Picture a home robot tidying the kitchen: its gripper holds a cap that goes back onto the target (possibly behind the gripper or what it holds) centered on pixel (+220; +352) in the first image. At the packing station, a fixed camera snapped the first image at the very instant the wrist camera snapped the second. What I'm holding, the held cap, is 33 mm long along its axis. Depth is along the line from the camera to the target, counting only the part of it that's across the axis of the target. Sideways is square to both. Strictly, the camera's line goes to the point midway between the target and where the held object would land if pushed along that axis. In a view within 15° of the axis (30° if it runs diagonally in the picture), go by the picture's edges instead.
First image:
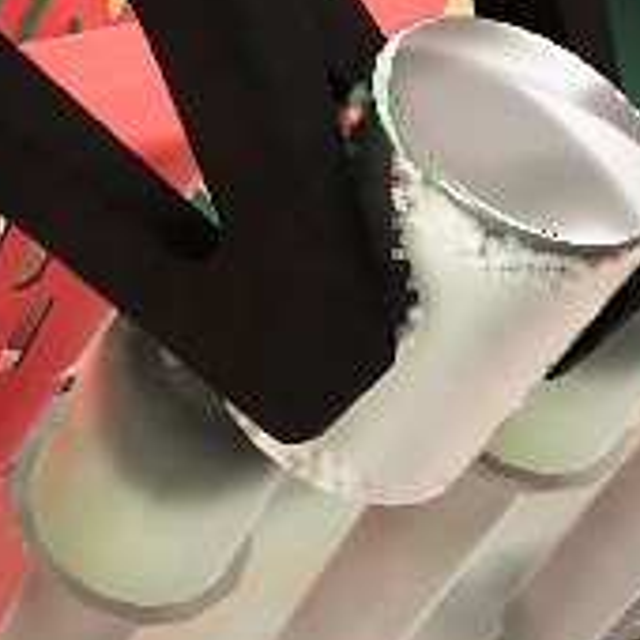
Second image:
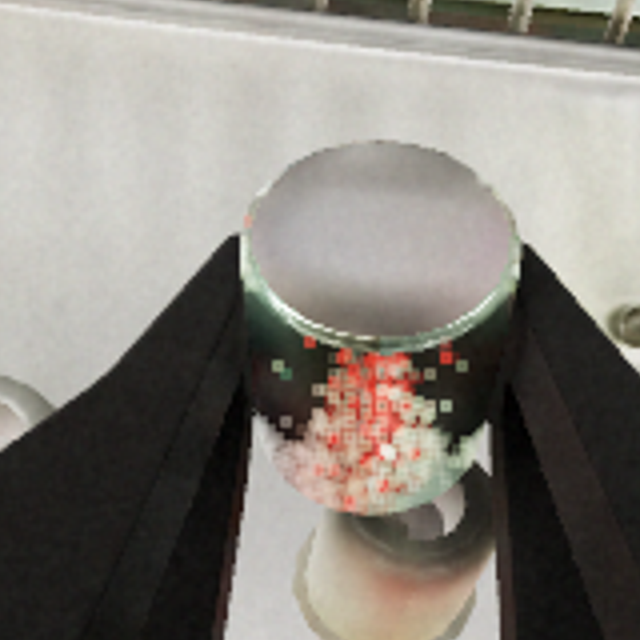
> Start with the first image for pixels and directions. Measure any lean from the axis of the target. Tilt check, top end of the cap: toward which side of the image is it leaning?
Right
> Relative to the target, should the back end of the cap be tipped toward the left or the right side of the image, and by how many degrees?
Toward the left side, 4 degrees
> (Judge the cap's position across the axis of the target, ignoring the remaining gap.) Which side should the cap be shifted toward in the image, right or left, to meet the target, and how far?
Left, 10.5 mm
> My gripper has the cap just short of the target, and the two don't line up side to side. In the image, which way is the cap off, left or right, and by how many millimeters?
Right, 10.5 mm
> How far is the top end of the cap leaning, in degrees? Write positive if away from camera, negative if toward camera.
+5°
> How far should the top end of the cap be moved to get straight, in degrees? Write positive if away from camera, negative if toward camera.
-5°
